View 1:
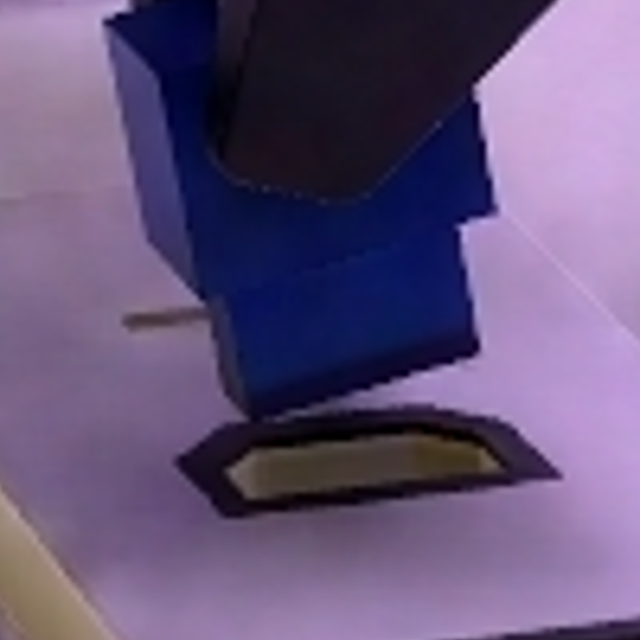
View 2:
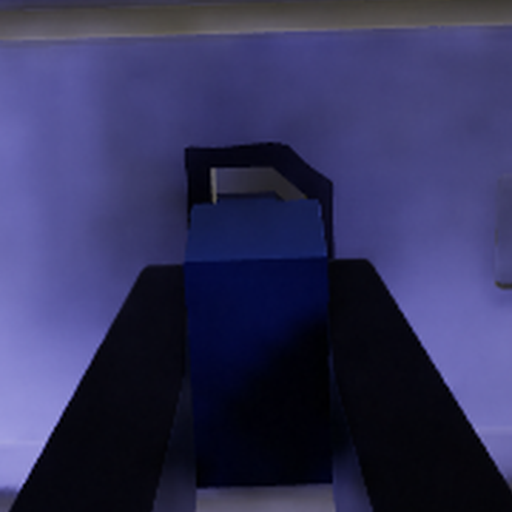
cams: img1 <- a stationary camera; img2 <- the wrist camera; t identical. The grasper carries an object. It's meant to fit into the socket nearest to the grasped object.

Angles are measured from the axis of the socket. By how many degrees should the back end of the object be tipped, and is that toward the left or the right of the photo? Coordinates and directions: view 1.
10°, toward the right.
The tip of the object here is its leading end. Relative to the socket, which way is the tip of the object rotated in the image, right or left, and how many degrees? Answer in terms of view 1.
Right, 10 degrees
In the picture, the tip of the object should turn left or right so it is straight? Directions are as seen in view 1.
left
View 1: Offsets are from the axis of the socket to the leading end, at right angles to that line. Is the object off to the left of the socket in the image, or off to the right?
It's off to the left.
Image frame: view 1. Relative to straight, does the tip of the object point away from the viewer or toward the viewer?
away
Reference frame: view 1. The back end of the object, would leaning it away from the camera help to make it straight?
Yes
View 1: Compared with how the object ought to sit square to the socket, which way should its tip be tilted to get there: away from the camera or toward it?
Toward it
